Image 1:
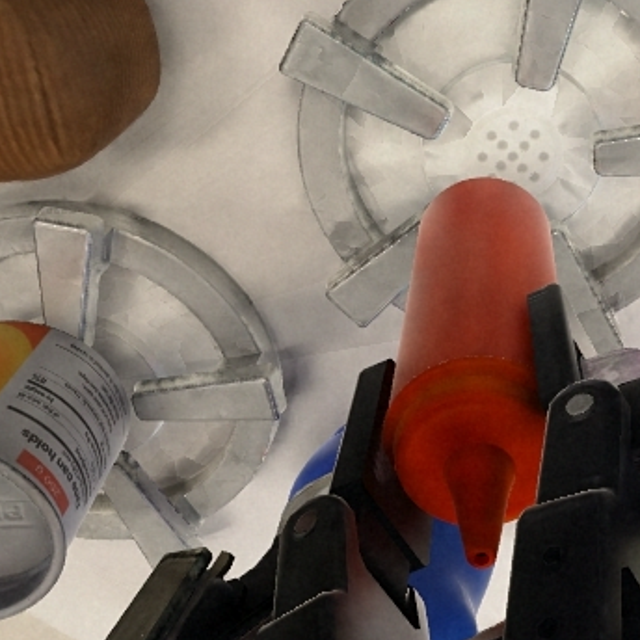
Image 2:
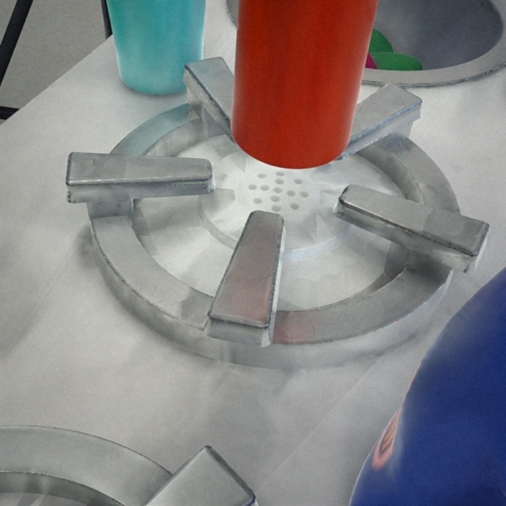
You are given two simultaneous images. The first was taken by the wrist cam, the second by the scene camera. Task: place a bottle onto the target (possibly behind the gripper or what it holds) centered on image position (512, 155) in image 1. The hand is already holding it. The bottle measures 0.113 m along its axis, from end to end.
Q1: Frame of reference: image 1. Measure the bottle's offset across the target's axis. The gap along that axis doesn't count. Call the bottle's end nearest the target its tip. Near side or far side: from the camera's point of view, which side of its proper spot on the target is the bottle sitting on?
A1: Far side
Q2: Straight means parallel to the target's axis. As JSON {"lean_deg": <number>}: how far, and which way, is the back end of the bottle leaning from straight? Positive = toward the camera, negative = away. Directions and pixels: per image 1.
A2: {"lean_deg": -2}
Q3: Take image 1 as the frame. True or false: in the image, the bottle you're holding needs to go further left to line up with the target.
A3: False
